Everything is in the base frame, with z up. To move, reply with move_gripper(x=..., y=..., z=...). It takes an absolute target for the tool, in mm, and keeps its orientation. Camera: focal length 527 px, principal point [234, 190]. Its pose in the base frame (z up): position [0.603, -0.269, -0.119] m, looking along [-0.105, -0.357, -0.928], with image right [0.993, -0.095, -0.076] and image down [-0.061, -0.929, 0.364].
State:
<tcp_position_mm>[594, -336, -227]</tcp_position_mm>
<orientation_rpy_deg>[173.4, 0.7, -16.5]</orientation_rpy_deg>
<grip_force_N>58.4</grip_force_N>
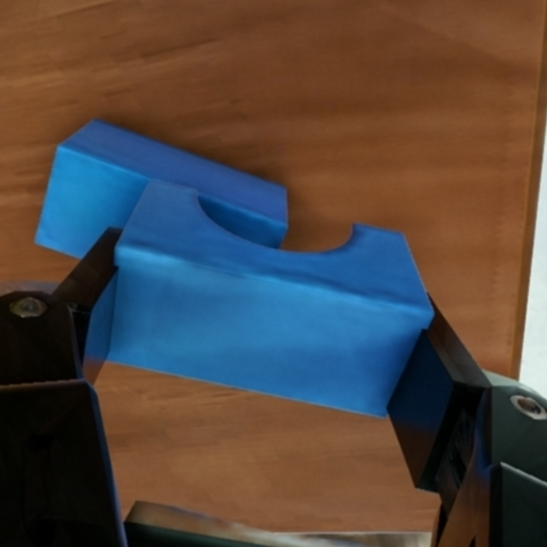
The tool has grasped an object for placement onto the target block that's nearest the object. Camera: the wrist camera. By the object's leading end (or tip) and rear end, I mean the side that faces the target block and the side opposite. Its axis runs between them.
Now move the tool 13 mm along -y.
move_gripper(x=594, y=-349, z=-227)
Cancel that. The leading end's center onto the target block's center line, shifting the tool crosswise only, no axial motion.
move_gripper(x=567, y=-331, z=-227)
